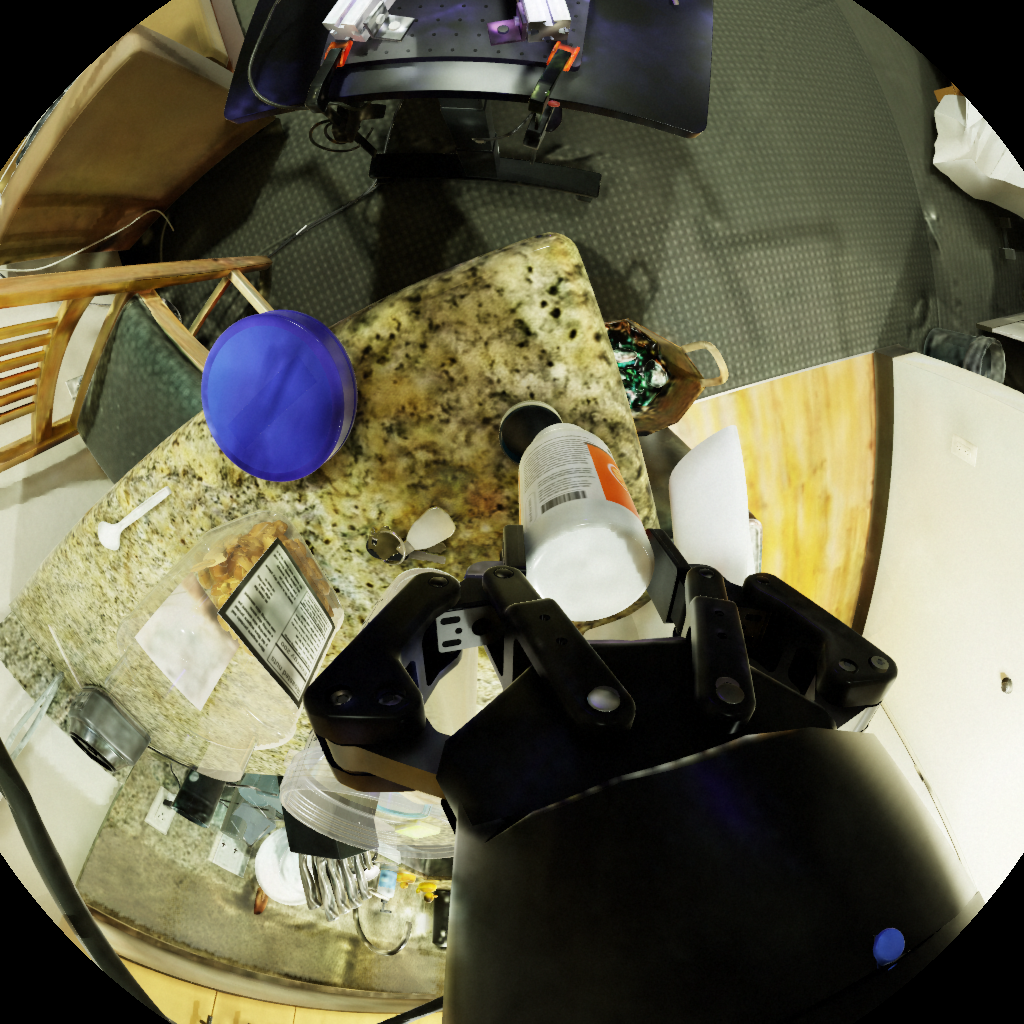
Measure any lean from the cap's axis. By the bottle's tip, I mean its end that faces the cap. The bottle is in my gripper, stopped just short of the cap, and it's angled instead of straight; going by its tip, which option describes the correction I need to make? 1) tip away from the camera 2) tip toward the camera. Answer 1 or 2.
1

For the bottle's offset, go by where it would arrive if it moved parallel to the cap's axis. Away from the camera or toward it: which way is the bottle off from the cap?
away

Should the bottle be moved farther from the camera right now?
No

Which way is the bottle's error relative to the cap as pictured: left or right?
Right
